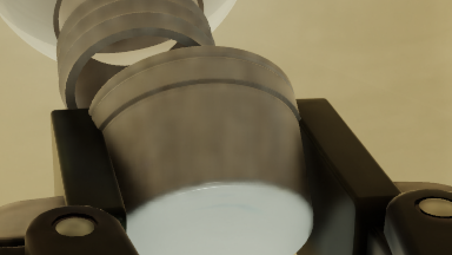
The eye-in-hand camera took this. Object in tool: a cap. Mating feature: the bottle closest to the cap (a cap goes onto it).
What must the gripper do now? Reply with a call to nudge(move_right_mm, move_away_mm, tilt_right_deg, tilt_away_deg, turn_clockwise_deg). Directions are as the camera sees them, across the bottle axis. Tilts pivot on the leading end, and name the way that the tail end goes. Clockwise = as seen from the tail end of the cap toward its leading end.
nudge(-6.8, -2.1, 2, -13, 0)

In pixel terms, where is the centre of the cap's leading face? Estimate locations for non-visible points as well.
(189, 112)

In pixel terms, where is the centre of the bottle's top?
(141, 90)

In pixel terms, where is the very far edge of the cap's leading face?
(200, 167)

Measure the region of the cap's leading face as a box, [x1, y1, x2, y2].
[87, 44, 293, 170]

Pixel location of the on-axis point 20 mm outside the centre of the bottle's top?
(156, 175)

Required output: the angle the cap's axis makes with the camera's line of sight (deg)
54°

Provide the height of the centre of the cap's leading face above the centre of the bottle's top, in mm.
5 mm

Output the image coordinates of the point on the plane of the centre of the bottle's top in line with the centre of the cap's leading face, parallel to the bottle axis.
(185, 92)

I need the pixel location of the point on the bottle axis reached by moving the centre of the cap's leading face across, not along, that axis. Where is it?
(145, 110)
